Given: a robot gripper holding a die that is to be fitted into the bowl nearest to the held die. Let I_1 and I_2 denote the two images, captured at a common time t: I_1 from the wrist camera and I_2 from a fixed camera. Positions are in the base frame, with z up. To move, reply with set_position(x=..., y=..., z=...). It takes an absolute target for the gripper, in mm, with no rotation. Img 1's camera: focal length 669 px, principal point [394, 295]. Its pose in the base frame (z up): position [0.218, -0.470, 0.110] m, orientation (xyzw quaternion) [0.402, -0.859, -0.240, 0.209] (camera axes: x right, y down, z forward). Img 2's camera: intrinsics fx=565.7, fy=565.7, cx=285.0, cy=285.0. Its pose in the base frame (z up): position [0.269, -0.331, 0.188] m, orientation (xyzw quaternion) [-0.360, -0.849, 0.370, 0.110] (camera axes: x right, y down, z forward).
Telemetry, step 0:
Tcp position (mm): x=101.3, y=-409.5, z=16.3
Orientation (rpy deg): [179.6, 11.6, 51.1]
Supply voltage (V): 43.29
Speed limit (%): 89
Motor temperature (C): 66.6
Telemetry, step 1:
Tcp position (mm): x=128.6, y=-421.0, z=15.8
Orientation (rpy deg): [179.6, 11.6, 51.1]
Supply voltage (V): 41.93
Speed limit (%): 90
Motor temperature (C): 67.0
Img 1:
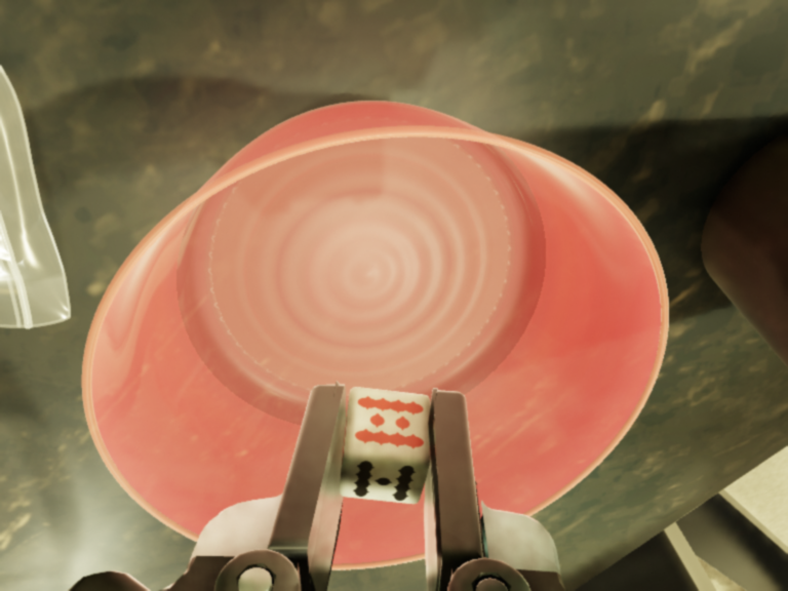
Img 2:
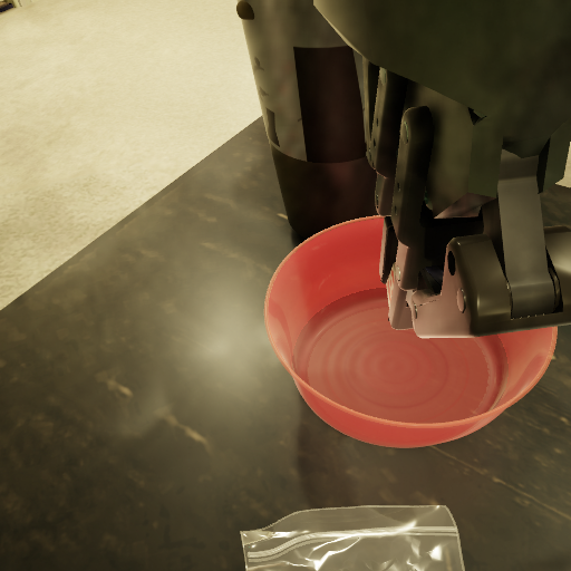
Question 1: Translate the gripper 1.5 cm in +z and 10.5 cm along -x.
set_position(x=23.6, y=-421.0, z=30.8)

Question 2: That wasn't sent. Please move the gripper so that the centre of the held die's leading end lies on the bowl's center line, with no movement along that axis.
set_position(x=127.4, y=-422.3, z=15.8)
